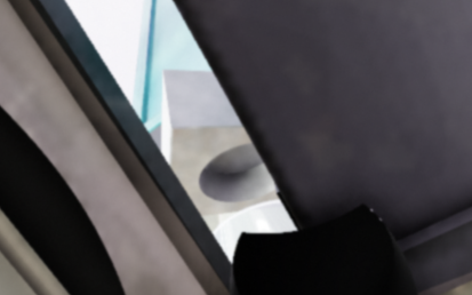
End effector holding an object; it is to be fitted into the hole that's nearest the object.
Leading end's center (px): (264,230)
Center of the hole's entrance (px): (248,175)
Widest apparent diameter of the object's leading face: 111 px
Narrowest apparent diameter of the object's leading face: 48 px
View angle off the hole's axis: 56 degrees
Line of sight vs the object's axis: 65 degrees
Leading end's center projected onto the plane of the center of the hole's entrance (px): (244,163)
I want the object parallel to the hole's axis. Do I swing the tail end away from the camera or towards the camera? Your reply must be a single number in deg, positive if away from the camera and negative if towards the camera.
1
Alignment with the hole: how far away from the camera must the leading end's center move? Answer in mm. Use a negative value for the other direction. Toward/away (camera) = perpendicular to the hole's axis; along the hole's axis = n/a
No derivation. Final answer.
8.7
